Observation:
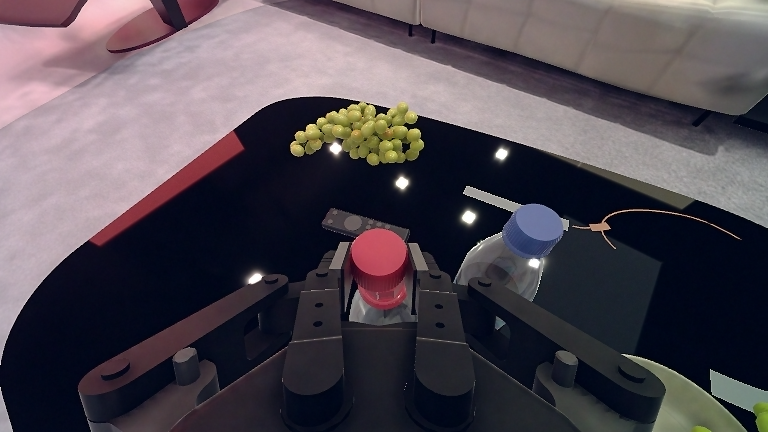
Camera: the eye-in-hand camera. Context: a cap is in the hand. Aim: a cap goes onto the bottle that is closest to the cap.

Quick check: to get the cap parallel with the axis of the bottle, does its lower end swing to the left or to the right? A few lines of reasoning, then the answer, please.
Lower end at (378, 265)
10 mm back along its center line: (378, 256)
If it were straight, that would be at (377, 257)
The difference has a component of 1.5 px to the right
At about 1.94 px/mm, that's 1.5 / 1.94 = 0.8 mm
Its top leans asin(0.8 / 10) = 5° that way, so its lower end points to the left
=> right
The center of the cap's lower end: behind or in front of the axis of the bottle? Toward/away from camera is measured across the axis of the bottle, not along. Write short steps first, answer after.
Lower end at (378, 265), bottle at (382, 271)
Gap along the axis ≈ 6.6 mm
Pushed straight on, it lands at (379, 270)
Its miss has a component of 1.7 px away from the viewer
Scale that way ≈ 1.66 px/mm
Offset = 1.7 / 1.66 = 1.0 mm
=> behind
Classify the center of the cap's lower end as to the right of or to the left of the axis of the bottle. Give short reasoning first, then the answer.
Lower end at (378, 265), bottle at (382, 271)
Gap along the axis ≈ 6.6 mm
Pushed straight on, it lands at (379, 270)
Its miss has a component of 3.0 px to the left
Scale that way ≈ 1.78 px/mm
Offset = 3.0 / 1.78 = 1.7 mm
=> left
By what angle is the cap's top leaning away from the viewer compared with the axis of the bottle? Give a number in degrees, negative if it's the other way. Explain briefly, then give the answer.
Lower end at (378, 265)
10 mm back along its center line: (378, 256)
If it were straight, that would be at (377, 257)
The difference has a component of 0.9 px away from the viewer
At about 1.76 px/mm, that's 0.9 / 1.76 = 0.5 mm
Its top leans asin(0.5 / 10) = 3° that way, so its lower end points toward the viewer
=> 3
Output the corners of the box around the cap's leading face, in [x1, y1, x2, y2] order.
[350, 242, 406, 292]
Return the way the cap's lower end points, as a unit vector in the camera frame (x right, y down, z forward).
[-0.02, 0.61, 0.79]
